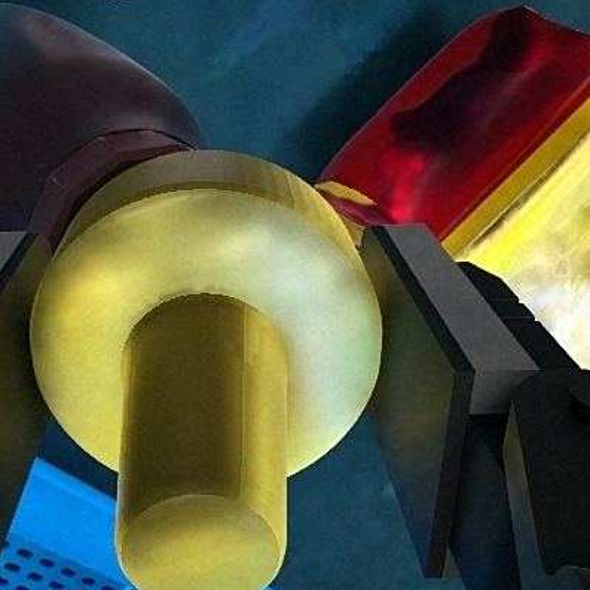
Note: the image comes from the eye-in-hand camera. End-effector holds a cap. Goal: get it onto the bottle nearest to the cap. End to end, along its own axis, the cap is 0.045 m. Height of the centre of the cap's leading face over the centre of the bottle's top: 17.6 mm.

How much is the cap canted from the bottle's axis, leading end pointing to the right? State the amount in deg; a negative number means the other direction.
26

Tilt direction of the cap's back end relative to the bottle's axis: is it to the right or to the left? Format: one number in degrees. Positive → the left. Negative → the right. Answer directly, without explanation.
26

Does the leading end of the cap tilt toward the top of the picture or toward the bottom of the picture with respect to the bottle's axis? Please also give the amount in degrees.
up, 1 degree
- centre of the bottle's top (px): (156, 257)
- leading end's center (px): (207, 301)
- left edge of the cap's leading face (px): (54, 299)
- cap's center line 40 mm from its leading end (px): (201, 515)
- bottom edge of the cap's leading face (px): (207, 427)
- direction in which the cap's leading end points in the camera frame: [0.01, -0.44, 0.90]
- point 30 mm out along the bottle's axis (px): (249, 342)
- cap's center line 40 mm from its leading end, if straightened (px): (404, 478)
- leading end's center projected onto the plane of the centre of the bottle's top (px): (158, 257)
